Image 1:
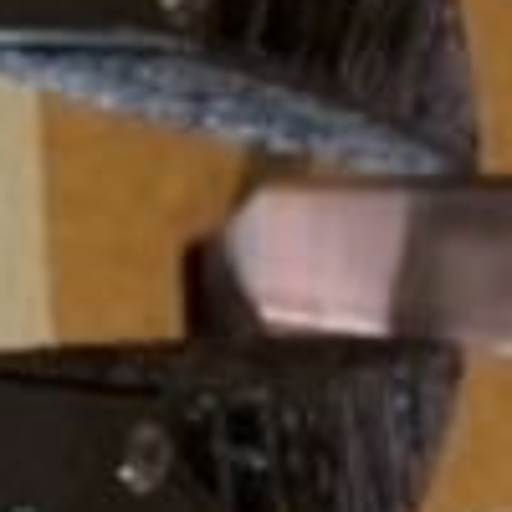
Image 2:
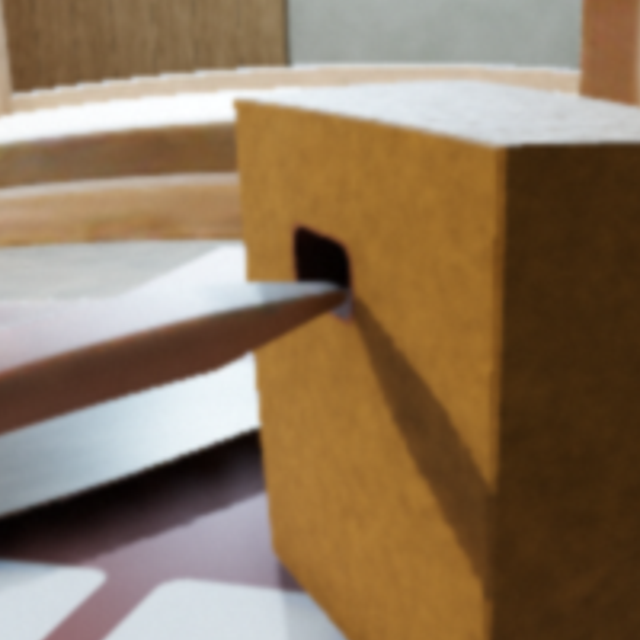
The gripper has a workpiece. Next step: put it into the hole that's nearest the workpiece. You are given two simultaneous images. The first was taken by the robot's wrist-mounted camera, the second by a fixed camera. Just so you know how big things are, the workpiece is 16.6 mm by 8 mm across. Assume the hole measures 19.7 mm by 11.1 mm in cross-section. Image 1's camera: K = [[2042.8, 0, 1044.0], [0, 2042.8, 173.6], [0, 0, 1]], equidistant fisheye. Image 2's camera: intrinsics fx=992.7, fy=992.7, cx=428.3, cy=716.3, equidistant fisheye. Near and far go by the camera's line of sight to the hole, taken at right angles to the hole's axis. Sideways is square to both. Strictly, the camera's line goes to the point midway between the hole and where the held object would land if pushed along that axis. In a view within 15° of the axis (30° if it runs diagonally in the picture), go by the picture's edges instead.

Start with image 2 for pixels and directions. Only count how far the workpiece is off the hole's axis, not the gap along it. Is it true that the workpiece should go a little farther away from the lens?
Yes

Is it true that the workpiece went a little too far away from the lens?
No

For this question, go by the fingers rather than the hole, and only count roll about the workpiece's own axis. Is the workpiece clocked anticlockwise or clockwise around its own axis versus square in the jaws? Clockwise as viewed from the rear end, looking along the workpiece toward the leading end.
anticlockwise

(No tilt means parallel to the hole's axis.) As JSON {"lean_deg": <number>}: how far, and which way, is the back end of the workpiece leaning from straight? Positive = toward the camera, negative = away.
{"lean_deg": 5}

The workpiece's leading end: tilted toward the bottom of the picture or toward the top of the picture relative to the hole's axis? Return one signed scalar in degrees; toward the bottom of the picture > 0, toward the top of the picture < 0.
-1

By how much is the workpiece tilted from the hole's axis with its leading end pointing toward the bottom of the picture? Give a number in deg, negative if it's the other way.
-1

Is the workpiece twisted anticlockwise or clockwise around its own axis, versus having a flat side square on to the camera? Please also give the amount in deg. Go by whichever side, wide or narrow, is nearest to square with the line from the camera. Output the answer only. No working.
clockwise, 24°
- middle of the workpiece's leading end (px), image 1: (228, 244)
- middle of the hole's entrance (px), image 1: (223, 312)
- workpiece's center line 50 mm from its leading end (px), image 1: (378, 253)
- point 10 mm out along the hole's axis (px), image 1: (250, 322)
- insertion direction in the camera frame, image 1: [-0.67, -0.08, 0.74]
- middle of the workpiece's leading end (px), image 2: (343, 292)
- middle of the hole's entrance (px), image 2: (321, 271)
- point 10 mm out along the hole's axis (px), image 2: (255, 283)
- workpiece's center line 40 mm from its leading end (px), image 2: (57, 362)
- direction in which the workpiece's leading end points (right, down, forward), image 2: [0.83, -0.37, 0.42]
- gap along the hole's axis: 1 mm
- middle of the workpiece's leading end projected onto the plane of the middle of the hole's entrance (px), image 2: (347, 291)
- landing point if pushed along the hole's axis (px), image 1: (226, 243)

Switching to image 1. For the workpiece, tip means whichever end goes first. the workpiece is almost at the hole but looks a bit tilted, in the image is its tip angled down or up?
its tip is angled down.

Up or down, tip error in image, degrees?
Down 4°

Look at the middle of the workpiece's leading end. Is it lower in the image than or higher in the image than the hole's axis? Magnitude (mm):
higher, 8 mm

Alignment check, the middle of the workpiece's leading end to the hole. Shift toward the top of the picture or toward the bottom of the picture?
down
